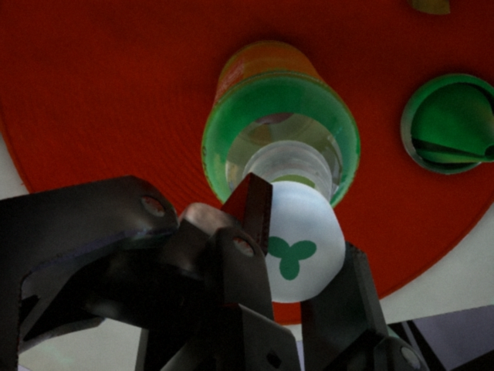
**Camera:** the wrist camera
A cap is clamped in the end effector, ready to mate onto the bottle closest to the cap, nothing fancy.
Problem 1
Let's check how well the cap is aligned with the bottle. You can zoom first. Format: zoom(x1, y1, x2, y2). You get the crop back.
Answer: zoom(180, 100, 390, 310)
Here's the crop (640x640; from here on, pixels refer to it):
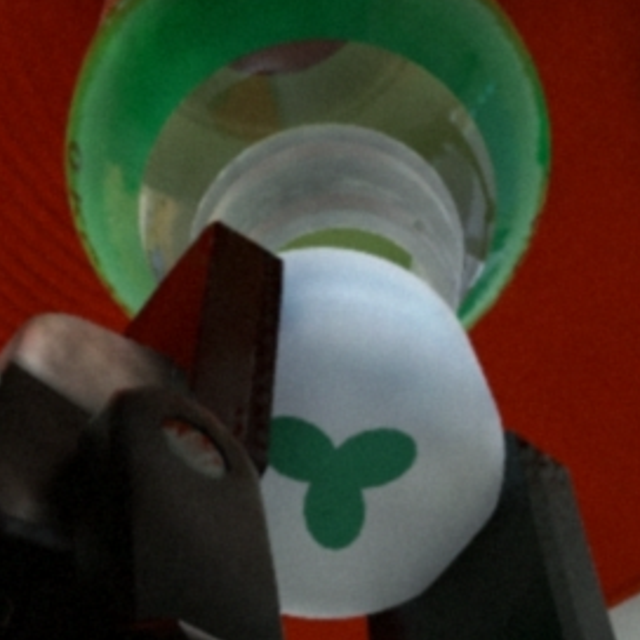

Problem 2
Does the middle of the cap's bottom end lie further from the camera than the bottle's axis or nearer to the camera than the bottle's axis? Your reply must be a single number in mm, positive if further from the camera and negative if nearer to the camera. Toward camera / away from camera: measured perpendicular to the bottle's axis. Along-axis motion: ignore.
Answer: -2.0

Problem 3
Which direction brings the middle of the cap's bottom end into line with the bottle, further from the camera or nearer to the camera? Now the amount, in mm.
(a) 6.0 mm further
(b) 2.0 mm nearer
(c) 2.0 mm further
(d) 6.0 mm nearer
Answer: c

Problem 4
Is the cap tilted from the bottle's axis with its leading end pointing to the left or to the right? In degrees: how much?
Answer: 0.7 degrees left

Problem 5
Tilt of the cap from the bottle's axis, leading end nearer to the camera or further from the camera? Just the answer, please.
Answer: Further

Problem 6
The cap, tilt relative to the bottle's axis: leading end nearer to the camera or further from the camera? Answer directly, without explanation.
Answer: Further
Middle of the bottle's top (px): (339, 319)
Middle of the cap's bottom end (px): (317, 395)
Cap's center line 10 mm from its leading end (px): (326, 440)
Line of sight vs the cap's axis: 24.2 degrees
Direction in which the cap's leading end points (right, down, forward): [-0.01, -0.33, 0.95]
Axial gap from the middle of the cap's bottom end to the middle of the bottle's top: 21.6 mm
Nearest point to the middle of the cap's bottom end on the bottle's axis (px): (357, 407)
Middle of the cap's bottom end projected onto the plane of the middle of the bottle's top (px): (304, 308)
